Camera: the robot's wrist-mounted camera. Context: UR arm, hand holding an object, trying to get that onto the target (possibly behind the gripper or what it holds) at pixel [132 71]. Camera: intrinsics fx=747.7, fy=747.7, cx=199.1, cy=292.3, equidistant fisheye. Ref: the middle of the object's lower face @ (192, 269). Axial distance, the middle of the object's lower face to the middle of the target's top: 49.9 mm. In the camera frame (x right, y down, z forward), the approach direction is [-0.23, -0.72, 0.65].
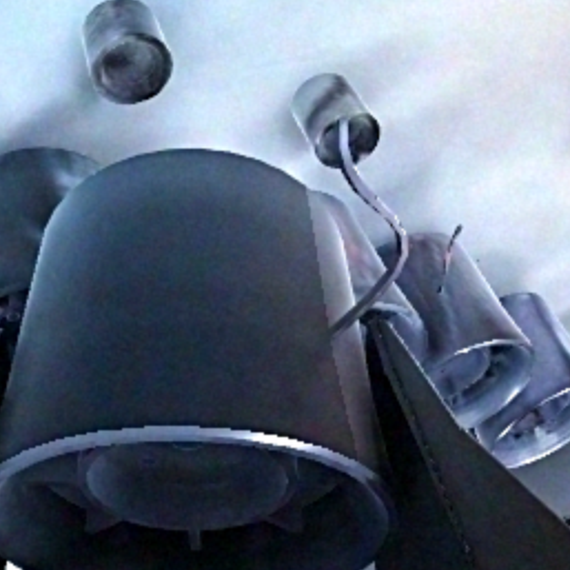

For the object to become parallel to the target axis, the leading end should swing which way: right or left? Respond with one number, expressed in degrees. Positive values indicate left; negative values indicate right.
14
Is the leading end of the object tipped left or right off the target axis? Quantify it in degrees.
right, 14 degrees
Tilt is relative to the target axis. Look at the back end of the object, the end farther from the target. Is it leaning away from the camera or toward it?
Toward it
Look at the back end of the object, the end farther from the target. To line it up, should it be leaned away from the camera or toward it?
Away
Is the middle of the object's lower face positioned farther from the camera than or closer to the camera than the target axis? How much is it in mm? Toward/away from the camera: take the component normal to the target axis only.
farther, 11 mm
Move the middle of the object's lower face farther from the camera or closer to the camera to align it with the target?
closer
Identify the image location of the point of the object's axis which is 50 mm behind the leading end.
(185, 542)
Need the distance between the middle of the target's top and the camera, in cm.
16.1 cm
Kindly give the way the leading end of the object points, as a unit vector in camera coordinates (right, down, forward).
[0.01, -0.74, 0.67]
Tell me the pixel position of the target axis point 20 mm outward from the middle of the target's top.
(149, 123)
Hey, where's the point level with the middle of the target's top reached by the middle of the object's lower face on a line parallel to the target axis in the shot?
(142, 111)
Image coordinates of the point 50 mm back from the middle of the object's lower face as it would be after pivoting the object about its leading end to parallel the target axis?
(276, 533)
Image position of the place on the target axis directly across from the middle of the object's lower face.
(182, 225)
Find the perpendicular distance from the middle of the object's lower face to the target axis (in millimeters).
11 mm
